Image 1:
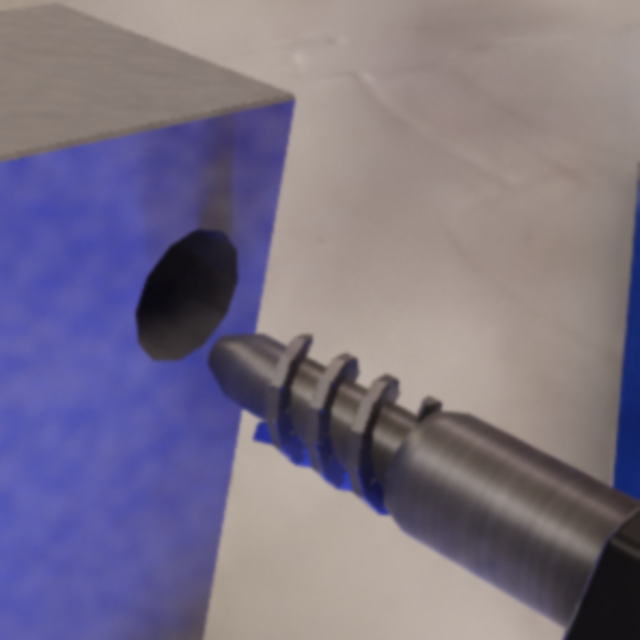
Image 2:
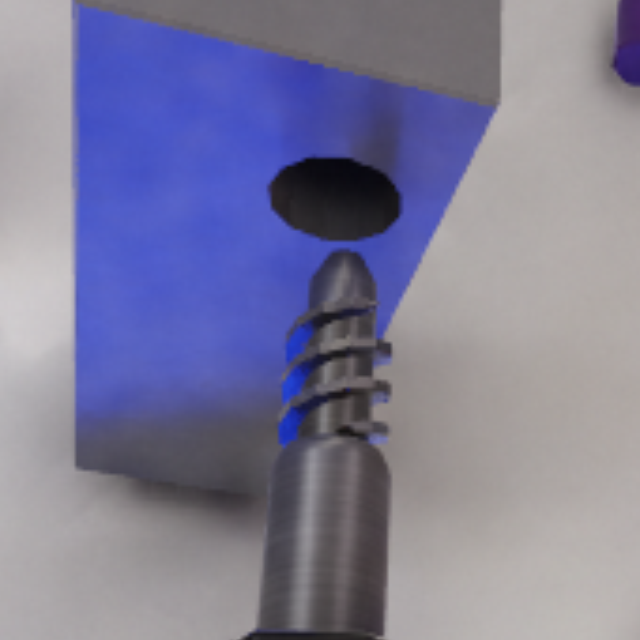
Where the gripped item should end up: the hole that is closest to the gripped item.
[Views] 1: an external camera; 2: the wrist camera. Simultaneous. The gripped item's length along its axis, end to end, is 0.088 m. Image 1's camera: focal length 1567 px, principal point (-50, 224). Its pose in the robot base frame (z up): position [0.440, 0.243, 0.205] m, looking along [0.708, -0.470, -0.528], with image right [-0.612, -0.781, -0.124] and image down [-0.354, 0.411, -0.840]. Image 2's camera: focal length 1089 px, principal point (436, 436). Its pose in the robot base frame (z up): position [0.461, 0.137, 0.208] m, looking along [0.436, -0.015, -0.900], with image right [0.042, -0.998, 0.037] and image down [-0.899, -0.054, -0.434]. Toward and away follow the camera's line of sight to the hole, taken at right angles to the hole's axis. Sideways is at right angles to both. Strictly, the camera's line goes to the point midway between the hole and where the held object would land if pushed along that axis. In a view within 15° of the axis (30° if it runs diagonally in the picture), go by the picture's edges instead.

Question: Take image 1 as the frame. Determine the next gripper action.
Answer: Shift the gripped item 3.6 mm up in the image and 5.5 mm closer to the camera. Then slide it straight in.
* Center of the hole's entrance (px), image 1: (188, 296)
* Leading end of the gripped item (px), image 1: (219, 352)
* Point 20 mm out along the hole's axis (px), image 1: (336, 375)
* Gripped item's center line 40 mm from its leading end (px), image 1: (554, 538)
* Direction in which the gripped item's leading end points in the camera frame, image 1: [-0.63, -0.36, 0.69]
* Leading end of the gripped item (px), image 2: (345, 257)
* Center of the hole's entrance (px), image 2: (335, 201)
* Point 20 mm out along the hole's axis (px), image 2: (319, 352)
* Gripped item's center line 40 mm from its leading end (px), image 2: (324, 584)
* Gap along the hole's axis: 3.1 mm
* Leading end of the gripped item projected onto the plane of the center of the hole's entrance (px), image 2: (347, 235)
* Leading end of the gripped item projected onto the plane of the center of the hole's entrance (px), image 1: (198, 340)
